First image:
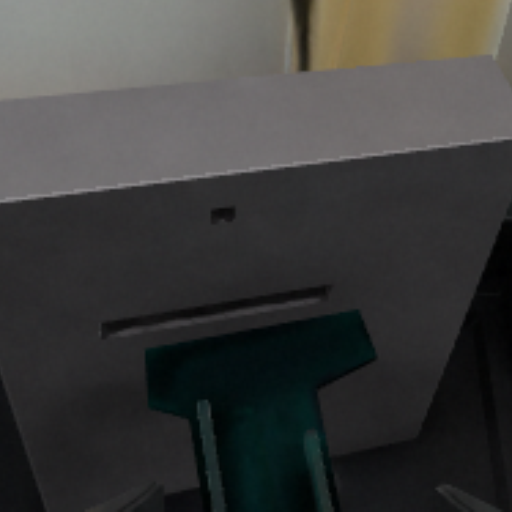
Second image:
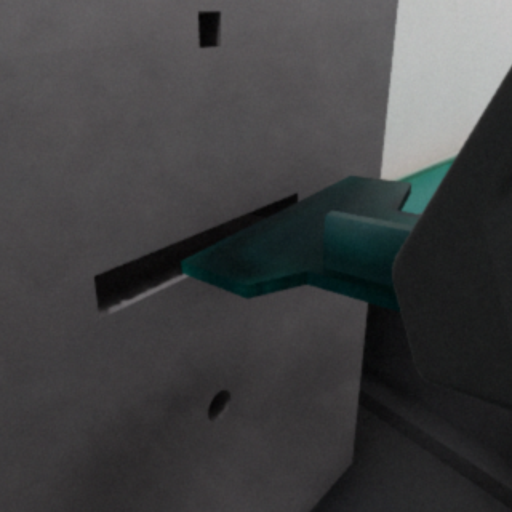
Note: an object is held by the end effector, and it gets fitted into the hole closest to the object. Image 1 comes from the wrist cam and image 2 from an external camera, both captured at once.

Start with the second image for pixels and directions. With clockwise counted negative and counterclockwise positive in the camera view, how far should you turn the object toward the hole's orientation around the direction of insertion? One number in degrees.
-3°
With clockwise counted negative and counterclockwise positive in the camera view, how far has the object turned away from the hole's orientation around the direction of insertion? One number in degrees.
+3°
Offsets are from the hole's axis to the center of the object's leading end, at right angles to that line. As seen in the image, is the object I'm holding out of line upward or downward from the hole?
upward
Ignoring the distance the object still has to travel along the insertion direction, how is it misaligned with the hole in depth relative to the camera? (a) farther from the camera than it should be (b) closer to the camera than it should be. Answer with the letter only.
a
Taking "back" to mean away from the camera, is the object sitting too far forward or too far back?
too far back
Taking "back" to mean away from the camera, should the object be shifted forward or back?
forward
